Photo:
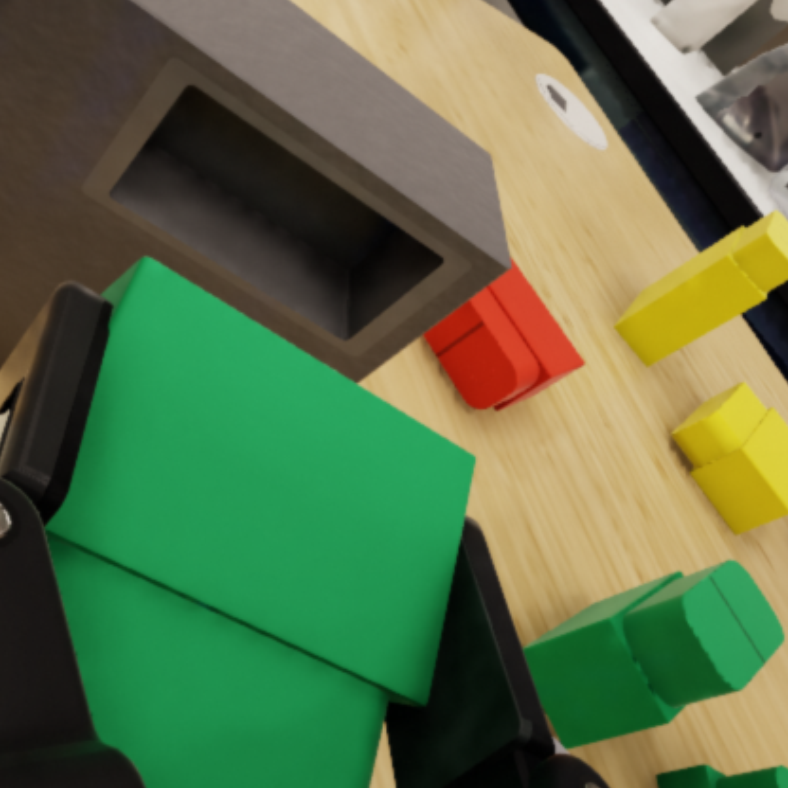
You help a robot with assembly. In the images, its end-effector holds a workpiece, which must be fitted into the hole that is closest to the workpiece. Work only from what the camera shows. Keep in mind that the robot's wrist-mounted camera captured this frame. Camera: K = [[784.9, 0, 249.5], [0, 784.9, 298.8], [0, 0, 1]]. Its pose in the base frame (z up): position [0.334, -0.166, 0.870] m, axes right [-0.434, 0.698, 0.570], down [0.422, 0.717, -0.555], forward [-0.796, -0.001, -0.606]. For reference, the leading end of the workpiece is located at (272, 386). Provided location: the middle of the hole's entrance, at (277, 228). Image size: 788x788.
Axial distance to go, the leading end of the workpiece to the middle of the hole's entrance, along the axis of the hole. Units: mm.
45.9 mm
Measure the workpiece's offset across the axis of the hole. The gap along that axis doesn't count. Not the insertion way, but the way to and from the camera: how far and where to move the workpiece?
3.0 mm farther from the camera
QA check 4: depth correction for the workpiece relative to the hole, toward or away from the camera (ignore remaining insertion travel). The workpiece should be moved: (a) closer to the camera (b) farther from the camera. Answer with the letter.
b
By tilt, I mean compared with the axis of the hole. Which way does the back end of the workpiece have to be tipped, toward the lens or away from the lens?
Toward the lens
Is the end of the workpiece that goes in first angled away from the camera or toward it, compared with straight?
toward
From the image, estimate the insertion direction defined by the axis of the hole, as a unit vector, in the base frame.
[-0.92, -0.39, 0.00]
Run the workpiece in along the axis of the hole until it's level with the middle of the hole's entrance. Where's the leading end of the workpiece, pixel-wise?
(295, 219)
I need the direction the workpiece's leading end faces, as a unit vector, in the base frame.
[-0.87, -0.36, 0.33]
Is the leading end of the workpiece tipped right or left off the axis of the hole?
right
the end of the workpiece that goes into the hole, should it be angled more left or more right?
left
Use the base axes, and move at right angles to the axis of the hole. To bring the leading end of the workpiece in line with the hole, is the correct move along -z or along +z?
-z
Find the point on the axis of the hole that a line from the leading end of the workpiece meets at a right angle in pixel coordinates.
(249, 394)
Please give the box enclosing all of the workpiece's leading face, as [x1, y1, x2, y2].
[73, 253, 480, 480]
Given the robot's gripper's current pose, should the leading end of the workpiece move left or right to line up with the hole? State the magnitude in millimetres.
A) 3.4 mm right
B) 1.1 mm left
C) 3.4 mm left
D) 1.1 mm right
C
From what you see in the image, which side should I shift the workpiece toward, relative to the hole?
The left
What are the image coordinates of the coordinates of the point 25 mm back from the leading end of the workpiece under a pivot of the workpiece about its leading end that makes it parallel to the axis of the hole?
(253, 520)
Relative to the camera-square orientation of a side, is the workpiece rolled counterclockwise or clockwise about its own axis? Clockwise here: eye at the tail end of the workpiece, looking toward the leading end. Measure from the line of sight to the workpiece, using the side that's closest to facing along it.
clockwise
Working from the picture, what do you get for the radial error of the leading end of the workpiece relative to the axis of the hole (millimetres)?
4.5
